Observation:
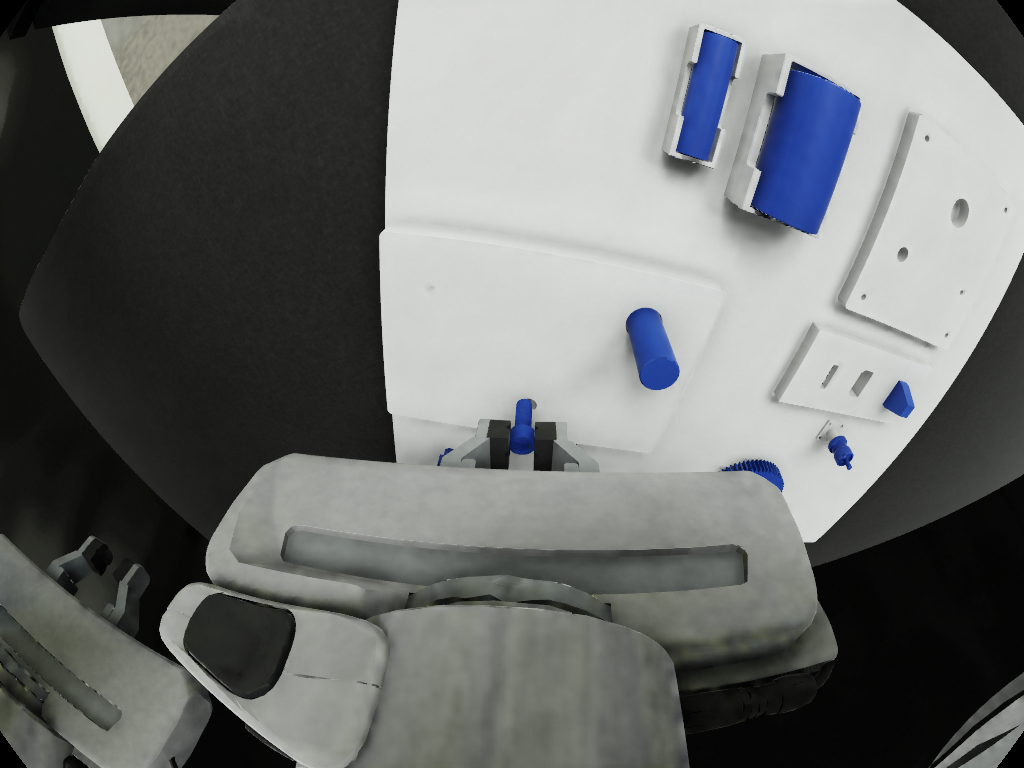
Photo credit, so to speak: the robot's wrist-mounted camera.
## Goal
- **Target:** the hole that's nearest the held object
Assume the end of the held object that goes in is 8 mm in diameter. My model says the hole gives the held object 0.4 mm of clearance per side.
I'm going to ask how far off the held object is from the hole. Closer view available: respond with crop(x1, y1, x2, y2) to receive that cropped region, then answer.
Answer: crop(460, 360, 560, 460)
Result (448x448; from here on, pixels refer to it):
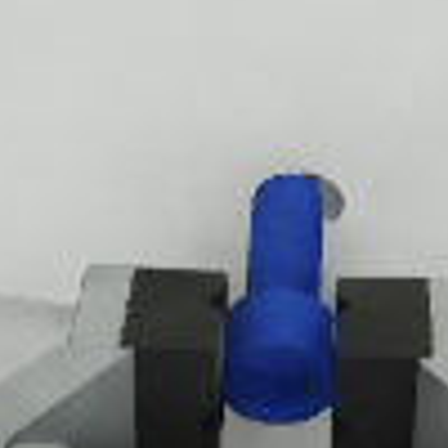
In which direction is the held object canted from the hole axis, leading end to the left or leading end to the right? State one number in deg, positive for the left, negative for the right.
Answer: 1.2
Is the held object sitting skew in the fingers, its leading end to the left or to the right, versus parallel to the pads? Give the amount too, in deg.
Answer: 0.3° right
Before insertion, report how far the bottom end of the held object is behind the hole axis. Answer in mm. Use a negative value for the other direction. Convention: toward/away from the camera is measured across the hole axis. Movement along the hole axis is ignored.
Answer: -2.7
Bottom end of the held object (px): (288, 200)
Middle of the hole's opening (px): (303, 203)
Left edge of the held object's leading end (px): (252, 198)
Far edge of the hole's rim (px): (301, 232)
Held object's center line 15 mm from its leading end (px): (282, 294)
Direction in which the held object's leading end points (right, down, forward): [0.06, -0.63, 0.78]
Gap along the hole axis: 2.8 mm
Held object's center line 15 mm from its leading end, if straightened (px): (279, 295)
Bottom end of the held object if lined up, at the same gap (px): (302, 219)
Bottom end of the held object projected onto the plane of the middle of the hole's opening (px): (289, 184)
